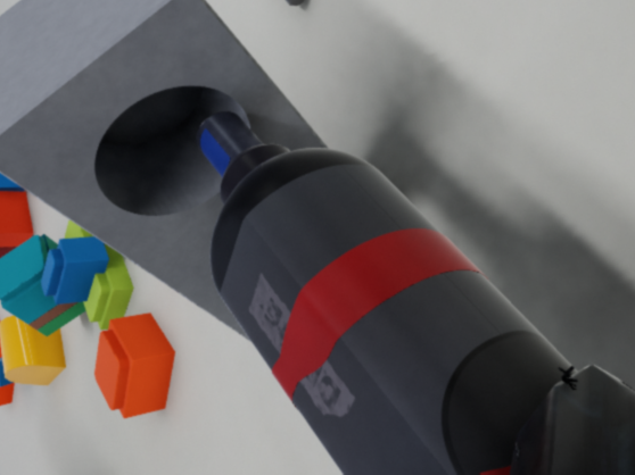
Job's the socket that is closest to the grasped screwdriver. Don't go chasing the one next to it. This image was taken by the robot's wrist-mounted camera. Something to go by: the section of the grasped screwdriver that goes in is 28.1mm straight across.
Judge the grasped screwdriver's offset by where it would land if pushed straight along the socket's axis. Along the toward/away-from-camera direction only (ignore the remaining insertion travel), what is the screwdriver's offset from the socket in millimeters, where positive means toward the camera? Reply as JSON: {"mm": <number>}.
{"mm": 1.1}
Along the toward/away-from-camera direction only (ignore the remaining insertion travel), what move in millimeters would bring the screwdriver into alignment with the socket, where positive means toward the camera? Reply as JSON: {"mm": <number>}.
{"mm": -1.1}
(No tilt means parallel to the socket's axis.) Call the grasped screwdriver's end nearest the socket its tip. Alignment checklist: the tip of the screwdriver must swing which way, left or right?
right
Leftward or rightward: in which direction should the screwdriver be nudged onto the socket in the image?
Leftward
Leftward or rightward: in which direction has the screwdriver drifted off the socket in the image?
Rightward
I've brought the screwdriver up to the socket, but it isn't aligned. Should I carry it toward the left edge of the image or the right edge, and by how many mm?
The left edge, 9.5 mm
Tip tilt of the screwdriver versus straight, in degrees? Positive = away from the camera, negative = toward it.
-3°
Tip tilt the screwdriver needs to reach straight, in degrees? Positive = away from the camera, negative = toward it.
+3°
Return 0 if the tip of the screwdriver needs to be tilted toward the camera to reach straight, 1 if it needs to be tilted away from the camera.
1
